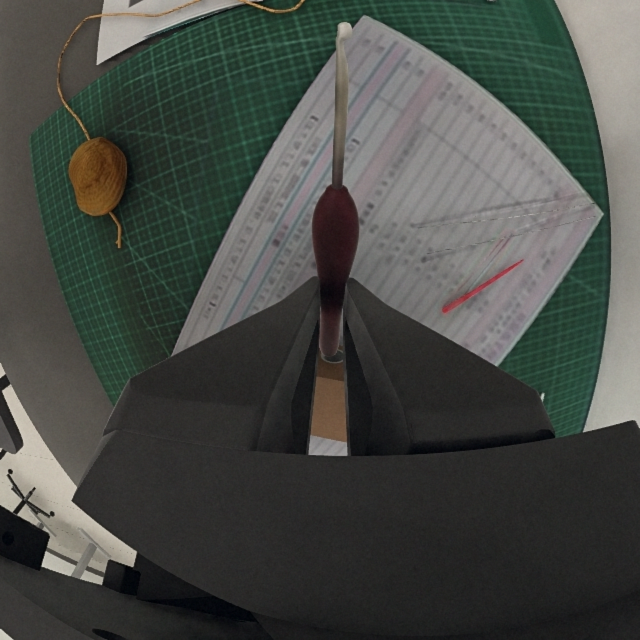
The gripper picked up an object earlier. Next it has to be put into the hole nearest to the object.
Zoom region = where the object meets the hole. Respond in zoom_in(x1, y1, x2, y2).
zoom_in(290, 290, 390, 390)
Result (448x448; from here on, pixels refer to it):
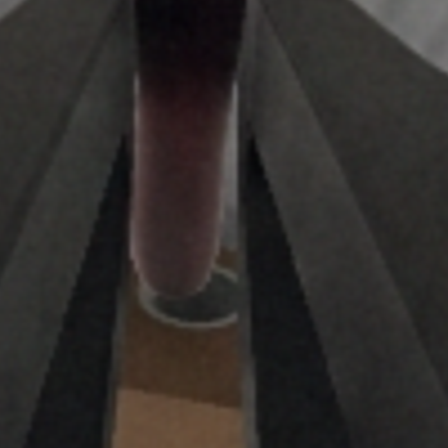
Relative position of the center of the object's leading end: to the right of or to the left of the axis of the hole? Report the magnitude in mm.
3 mm left
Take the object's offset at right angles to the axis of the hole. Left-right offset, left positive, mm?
3 mm
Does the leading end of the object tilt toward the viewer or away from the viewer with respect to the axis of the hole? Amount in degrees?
27° away
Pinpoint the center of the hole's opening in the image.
(195, 294)
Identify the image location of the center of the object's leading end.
(172, 279)
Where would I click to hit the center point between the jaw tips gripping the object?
(188, 14)
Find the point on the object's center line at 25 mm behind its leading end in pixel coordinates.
(178, 185)
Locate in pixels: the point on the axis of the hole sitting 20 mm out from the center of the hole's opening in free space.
(203, 151)
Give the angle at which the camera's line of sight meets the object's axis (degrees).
20
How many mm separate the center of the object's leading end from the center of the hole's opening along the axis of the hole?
2 mm
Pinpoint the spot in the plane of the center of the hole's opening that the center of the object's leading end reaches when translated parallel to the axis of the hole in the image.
(172, 294)
